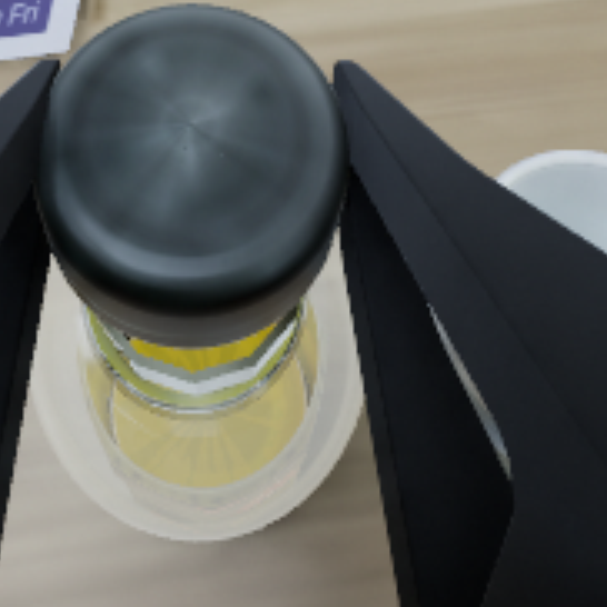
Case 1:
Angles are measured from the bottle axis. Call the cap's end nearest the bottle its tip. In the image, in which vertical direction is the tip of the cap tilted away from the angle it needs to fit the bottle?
Down
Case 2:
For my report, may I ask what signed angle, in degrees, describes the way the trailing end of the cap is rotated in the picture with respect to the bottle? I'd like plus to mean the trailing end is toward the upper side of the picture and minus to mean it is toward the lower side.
+5.3°
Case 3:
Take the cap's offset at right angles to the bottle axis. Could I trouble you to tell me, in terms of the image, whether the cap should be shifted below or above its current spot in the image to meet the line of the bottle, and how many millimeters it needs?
Below, 4 mm
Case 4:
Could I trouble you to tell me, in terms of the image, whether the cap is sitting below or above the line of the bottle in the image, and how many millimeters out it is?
Above, 4 mm
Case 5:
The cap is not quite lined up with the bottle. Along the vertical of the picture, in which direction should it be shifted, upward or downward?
Downward
